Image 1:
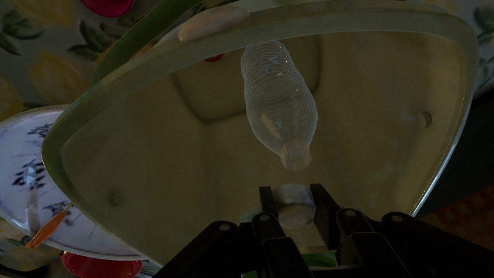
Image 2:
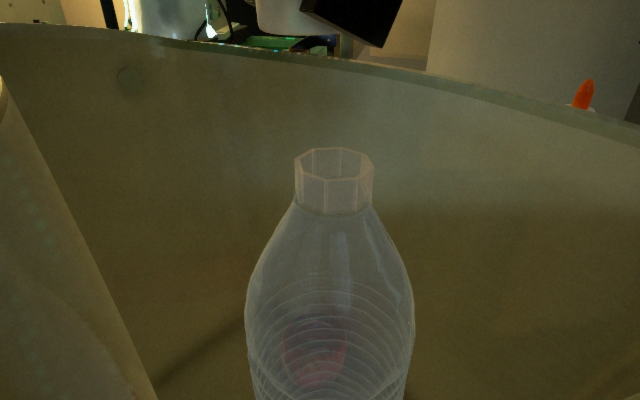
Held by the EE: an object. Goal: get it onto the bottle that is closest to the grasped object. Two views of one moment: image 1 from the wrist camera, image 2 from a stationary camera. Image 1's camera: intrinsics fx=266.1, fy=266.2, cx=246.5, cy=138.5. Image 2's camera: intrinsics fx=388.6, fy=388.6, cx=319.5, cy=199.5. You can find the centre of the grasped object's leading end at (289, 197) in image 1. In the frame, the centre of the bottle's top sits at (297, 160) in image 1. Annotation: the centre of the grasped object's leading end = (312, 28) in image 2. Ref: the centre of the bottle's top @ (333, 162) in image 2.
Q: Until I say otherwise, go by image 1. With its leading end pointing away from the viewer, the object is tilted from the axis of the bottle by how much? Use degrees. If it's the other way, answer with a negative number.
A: -1
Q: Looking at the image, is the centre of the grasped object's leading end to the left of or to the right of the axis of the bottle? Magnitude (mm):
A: 11.5 mm left
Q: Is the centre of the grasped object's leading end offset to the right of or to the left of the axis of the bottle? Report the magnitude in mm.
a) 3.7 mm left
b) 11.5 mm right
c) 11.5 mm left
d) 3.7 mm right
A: c
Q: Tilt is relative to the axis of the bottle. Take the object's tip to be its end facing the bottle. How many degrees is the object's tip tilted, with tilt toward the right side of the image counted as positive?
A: 2°
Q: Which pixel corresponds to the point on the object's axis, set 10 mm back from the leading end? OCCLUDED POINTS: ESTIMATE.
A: (292, 210)
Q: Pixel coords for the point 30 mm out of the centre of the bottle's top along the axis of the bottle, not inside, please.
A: (307, 191)
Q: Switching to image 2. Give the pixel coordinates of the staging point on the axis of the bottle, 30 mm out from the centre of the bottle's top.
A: (337, 52)
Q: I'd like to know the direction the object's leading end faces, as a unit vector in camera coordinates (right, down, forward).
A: [0.03, 0.86, 0.51]
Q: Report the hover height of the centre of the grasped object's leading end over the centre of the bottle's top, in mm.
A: 34.0
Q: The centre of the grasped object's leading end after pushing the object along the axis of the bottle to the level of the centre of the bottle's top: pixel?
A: (312, 147)
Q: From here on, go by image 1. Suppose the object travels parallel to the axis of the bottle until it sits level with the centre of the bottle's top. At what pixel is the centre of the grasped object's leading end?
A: (280, 161)
